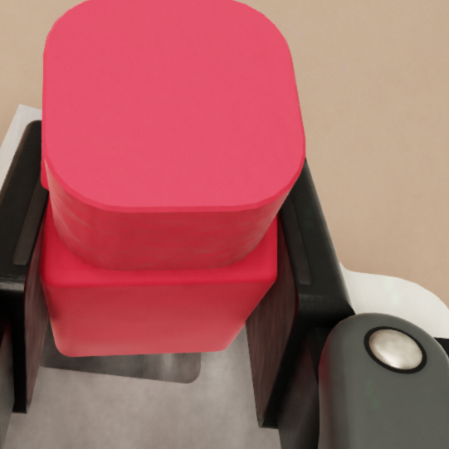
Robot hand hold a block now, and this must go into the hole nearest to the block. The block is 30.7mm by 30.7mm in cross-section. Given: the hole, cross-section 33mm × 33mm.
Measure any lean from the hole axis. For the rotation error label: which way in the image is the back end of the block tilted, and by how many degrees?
Left, 18.3°
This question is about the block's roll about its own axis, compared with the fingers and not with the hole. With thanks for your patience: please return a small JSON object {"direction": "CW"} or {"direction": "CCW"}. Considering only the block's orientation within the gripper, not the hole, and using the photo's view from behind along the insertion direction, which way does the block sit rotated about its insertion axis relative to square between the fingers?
{"direction": "CCW"}
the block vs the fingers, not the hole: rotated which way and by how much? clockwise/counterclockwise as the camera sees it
counterclockwise, 6.9°
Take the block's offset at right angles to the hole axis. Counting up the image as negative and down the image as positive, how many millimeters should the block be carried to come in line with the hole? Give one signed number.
+1.5 mm
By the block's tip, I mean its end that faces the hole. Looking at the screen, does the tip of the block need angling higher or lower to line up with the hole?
Higher
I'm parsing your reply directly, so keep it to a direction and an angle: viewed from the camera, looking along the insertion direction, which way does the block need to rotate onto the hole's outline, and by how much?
clockwise 5.7°
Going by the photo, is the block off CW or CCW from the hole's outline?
It's off 5.7° CCW.
